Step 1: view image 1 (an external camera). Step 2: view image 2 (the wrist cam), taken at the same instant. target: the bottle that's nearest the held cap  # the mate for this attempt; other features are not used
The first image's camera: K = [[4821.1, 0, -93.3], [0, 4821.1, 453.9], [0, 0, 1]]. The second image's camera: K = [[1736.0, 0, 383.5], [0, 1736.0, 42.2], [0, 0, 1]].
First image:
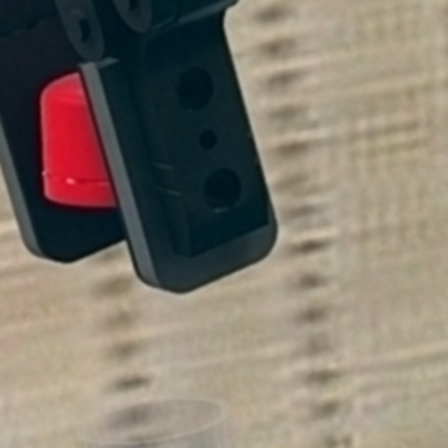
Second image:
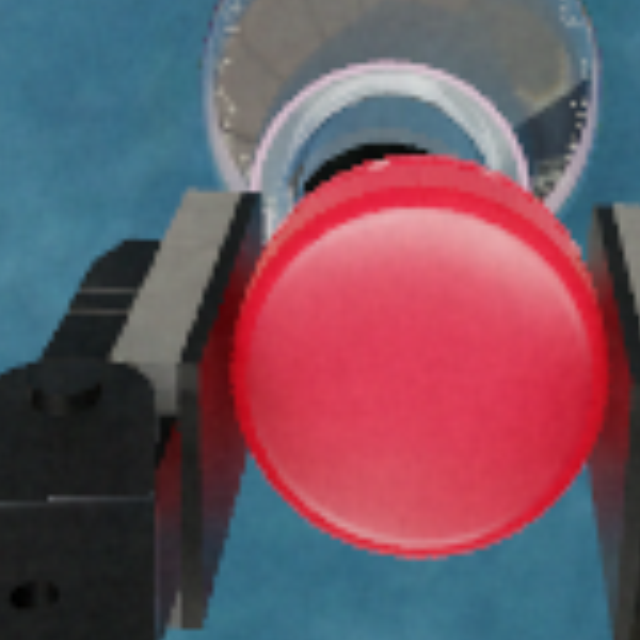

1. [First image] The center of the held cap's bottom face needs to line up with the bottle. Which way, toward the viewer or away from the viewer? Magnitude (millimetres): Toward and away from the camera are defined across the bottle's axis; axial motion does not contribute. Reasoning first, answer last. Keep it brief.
The first image: leading end at [144, 188], bottle at [153, 420]
The second image: leading end at [421, 328], bottle at [386, 238]
Let g be the gap along the axis, d the offset away from the first image's camera, and s the offset to the right in the first image
s ≈ 4.3 mm
In the first image it looks 35.4 mm out along the axis: 0.96 g + 0.26 d = 35.4
In the second image it looks 3.8 mm across the axis (right is positive): -0.92 d + 0.38 s = 3.8
Solving: g = 37.5 mm, d = -2.4 mm
=> 2.4 mm away
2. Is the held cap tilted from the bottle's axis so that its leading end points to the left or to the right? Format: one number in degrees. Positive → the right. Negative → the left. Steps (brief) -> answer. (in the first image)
Leading end at [144, 188]
10 mm back along its center line: [140, 124]
If it were straight, that would be at [134, 125]
The difference has a component of 5.9 px to the right
At about 6.54 px/mm, that's 5.9 / 6.54 = 0.9 mm
Its back end leans asin(0.9 / 10) = 5° that way, so its leading end points to the left
=> -5
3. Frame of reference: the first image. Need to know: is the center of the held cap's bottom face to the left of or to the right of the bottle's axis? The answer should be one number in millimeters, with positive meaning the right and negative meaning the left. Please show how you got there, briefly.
Leading end at [144, 188], bottle at [153, 420]
Gap along the axis ≈ 37.4 mm
Pushed straight on, it lands at [181, 419]
Its miss has a component of 27.6 px to the right
Scale that way ≈ 6.42 px/mm
Offset = 27.6 / 6.42 = 4.3 mm
=> 4.3
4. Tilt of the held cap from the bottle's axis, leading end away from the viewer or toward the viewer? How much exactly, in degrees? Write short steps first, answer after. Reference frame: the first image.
If it were straight, the held cap would be seen about 77° from end-on
It's seen about 80° from end-on
Its back end leans 80 - 77 = 3° away from the viewer, so its leading end points toward the viewer
=> 3 degrees toward
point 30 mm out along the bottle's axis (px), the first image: [123, 235]
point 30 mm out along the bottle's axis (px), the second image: [376, 329]
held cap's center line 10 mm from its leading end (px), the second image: [420, 356]
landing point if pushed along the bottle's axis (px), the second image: [424, 215]
